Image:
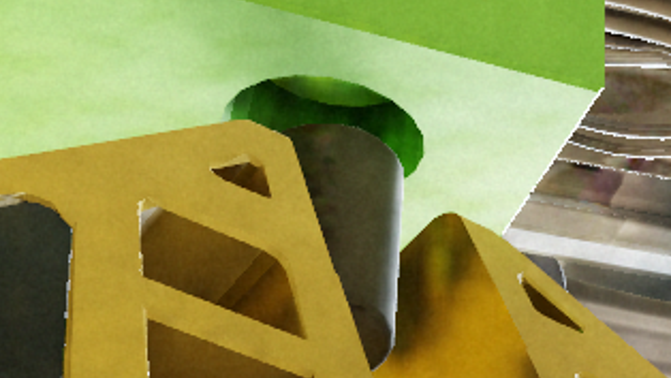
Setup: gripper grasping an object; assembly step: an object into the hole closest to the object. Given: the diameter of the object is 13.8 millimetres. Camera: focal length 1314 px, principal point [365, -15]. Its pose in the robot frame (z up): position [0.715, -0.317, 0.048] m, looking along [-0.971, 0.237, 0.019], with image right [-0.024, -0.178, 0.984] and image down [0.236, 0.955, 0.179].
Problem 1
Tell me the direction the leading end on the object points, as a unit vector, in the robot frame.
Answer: [-0.89, -0.45, -0.08]
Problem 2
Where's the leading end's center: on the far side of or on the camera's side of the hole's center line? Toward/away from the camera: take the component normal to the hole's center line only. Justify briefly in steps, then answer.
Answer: Leading end at [326, 173], hole at [322, 138]
Gap along the axis ≈ 4.0 mm
Pushed straight in, it lands at [333, 136]
Its miss has a component of 3.8 px towards the camera
Scale that way ≈ 6.13 px/mm
Offset = 3.8 / 6.13 = 0.6 mm
Answer: Camera's side
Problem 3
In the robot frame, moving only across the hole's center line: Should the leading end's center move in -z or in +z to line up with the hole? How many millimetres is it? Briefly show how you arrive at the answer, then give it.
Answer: Move right ≈ -0.9 mm, along [0.01, -0.01, 1.00]
Move away from the camera ≈ 0.6 mm, along [-0.58, 0.82, 0.01]
z: -0.9 × 1.0 + 0.6 × 0.01 = -0.9 mm
Answer: -z, 0.9 mm
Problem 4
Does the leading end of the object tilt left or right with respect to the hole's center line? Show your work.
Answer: Leading end at [326, 173]
10 mm back along its center line: [321, 262]
If it were straight, that would be at [310, 271]
The difference has a component of 9.2 px right
At about 11.79 px/mm, that's 9.2 / 11.79 = 0.8 mm
Its rear end leans asin(0.8 / 10) = 5° that way, so its leading end points left
Answer: Left
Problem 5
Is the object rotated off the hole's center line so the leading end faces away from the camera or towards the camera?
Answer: Away
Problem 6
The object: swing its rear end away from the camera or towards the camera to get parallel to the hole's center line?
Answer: Away
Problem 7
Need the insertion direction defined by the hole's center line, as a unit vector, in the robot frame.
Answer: [-0.82, -0.58, 0.00]
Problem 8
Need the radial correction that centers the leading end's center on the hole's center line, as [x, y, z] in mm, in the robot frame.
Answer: [-0.4, 0.5, -0.9]
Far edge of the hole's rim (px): [313, 192]
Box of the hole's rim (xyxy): [220, 75, 424, 195]
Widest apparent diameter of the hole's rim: 206 px
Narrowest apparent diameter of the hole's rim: 117 px
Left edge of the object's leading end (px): [249, 164]
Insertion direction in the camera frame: [0.12, -0.74, 0.66]
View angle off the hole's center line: 56°
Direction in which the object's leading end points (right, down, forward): [0.03, -0.65, 0.76]
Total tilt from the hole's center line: 10°
